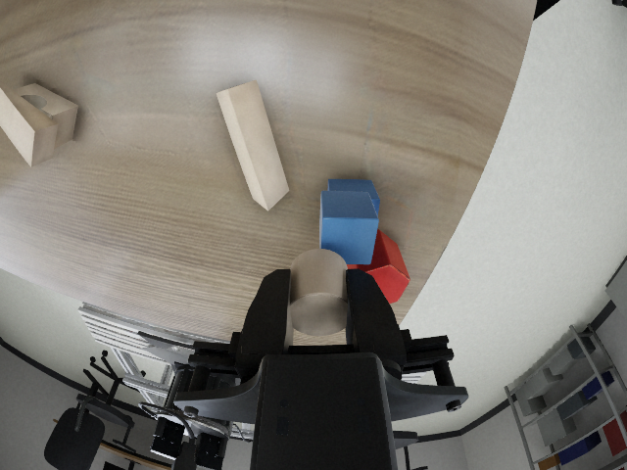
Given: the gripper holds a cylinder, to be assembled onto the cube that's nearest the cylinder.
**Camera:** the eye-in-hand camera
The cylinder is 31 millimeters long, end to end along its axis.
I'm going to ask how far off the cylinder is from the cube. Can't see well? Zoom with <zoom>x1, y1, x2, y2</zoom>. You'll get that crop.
<zoom>210, 180, 380, 350</zoom>
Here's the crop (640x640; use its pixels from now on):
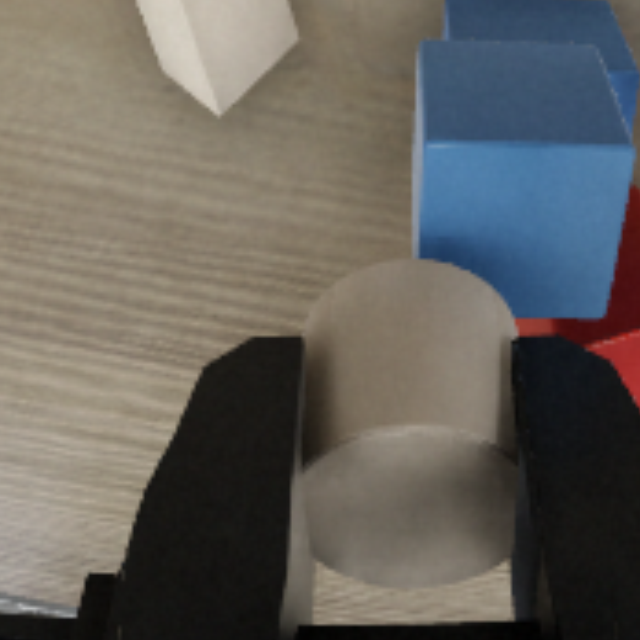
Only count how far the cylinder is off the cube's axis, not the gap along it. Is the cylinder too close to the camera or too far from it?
Too far
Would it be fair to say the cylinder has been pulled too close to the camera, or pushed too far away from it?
pushed
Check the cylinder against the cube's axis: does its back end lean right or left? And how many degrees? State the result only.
0.0 deg
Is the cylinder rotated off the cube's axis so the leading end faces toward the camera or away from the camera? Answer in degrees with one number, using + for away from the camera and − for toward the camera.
1.3
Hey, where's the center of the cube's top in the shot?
(521, 237)
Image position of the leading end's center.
(410, 342)
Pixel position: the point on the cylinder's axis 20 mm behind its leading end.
(411, 450)
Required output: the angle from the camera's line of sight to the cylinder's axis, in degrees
40.6 deg
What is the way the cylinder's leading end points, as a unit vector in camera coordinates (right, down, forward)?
[0.00, -0.55, 0.84]
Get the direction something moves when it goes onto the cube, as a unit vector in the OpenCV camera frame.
[0.00, -0.57, 0.82]
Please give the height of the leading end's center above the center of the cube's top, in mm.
4.5 mm
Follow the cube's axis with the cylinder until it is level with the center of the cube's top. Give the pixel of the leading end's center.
(409, 321)
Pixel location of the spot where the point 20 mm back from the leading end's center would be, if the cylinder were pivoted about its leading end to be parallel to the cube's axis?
(412, 452)
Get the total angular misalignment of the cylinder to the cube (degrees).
1.3 deg
